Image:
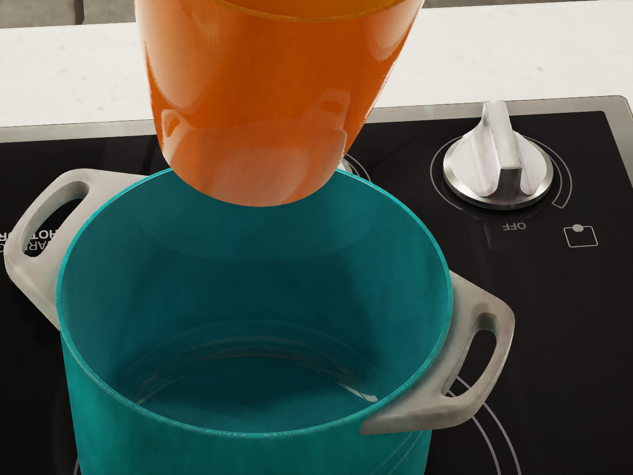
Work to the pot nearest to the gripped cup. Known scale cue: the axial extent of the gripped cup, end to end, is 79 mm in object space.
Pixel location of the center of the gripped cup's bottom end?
x=249, y=141
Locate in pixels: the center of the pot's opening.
x=254, y=284
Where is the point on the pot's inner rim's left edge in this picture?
x=60, y=282
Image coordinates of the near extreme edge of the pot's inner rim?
x=253, y=433
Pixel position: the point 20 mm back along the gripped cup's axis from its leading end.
x=258, y=89
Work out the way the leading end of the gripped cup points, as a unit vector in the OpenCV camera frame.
[-0.14, 0.66, 0.74]
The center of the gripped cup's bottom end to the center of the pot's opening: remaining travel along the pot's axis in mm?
42.0 mm
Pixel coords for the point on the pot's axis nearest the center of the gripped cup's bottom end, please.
x=256, y=174
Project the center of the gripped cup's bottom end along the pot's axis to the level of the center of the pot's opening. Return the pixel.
x=248, y=251
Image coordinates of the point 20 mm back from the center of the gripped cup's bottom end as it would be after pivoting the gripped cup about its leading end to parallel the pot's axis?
x=249, y=84
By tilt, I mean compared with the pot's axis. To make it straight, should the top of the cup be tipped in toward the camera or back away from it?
It should be tipped 5 degrees back away from the camera.
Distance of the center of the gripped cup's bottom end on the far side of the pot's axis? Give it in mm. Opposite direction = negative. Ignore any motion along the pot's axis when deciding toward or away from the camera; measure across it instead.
13.7
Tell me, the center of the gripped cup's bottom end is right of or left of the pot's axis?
Left
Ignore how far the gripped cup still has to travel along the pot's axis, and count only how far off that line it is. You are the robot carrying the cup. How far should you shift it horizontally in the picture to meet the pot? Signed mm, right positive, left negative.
+1.9 mm
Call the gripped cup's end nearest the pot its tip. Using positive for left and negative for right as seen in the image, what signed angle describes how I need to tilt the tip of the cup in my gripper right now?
-6°
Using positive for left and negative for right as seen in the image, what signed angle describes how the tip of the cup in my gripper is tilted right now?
6°
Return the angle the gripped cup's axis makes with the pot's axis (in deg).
8
